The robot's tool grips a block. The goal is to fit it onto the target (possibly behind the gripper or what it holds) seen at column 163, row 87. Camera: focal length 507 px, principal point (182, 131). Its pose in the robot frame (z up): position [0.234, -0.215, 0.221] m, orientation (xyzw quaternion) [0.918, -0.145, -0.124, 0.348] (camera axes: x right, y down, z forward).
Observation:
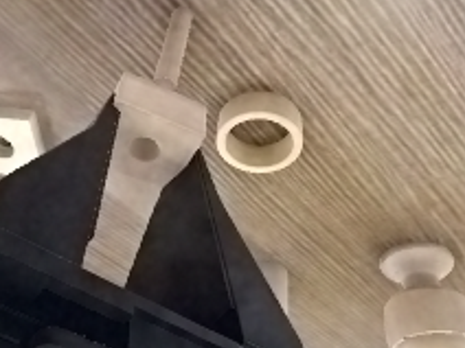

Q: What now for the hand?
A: Tilt the block's tail end 2° left and 3° away from the camera, pivoting on its leading end. Move the block 2 mm right and 3 mm toward the camera. Then push it straight on.

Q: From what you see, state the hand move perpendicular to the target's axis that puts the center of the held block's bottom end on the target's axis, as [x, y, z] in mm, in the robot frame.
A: [2.9, 1.5, 0.0]

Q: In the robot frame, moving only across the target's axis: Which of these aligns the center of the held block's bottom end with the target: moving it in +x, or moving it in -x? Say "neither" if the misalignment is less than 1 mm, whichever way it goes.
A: +x

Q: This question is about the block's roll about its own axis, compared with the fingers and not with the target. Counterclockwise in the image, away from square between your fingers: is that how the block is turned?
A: Yes

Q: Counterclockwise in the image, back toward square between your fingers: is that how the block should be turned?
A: No

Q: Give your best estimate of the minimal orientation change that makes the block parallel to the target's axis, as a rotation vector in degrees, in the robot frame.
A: [1, -4, 0]

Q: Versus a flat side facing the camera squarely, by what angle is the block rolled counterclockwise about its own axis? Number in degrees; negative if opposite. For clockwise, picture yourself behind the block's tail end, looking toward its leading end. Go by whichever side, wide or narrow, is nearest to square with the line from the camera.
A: -14
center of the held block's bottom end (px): (150, 118)
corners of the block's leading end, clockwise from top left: (124, 69), (209, 105), (173, 161), (95, 130)
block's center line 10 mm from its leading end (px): (146, 137)
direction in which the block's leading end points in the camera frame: [0.08, -0.64, 0.76]
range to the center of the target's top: 18.1 cm
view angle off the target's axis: 39°
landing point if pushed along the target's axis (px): (157, 91)
